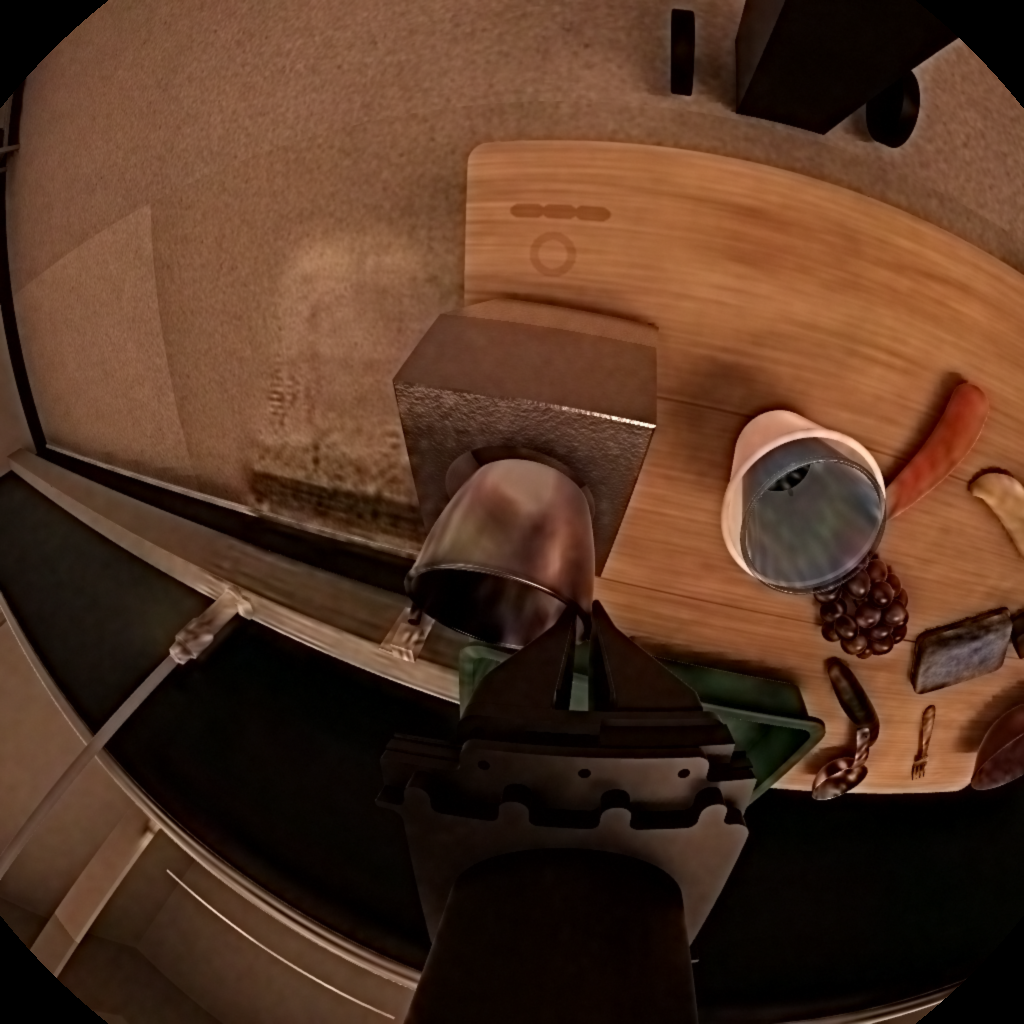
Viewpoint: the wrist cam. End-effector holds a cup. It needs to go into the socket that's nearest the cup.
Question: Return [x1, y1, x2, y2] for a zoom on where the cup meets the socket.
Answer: [330, 330, 680, 680]
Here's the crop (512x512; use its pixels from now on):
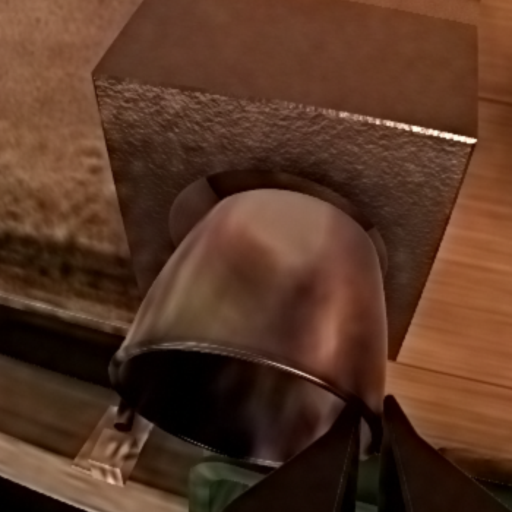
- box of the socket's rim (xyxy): [168, 169, 387, 314]
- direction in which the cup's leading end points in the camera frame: [0.24, -0.79, 0.56]
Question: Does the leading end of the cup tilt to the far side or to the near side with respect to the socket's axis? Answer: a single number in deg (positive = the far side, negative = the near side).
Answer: -1.0
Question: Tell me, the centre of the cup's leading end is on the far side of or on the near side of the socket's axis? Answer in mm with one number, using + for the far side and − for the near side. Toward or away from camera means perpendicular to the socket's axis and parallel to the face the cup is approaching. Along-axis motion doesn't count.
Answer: -11.4
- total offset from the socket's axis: 12.1 mm
